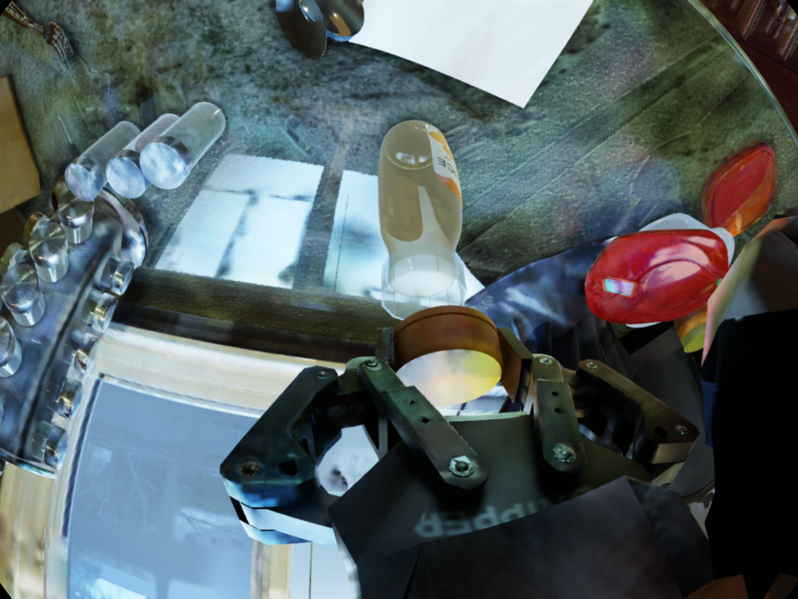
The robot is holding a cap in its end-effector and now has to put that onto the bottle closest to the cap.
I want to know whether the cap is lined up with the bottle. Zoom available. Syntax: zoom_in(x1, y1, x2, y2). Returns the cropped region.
zoom_in(320, 200, 520, 400)
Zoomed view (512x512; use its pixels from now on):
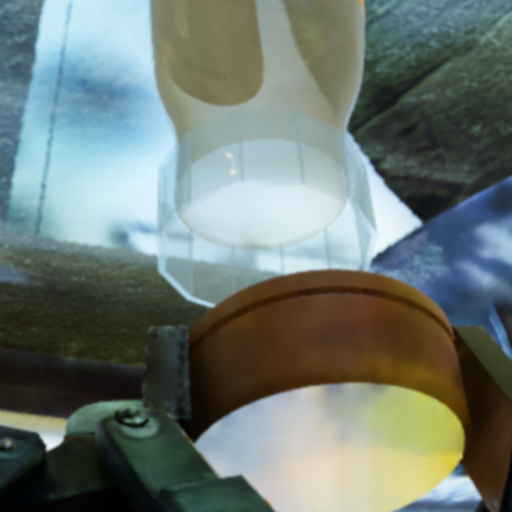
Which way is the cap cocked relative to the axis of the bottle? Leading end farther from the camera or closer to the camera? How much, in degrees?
8.9° farther
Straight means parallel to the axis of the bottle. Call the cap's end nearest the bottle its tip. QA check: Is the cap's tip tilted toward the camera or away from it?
The tip is tilted 8.9° away from the camera.
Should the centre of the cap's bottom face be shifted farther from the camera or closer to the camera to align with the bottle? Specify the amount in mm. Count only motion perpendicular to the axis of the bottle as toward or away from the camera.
0.9 mm farther
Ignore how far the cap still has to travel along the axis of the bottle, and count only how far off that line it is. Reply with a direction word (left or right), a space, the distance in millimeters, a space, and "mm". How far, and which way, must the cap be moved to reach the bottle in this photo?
left 8.4 mm
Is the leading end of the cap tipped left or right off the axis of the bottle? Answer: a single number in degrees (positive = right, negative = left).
-1.5
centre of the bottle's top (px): x=266, y=254
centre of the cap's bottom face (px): x=316, y=361
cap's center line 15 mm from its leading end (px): x=324, y=425
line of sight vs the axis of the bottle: 52.9°
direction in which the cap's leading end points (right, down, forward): [-0.01, -0.69, 0.72]
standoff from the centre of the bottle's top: 27.9 mm
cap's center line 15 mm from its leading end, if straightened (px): x=322, y=431
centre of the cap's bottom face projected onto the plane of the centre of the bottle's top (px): x=305, y=248
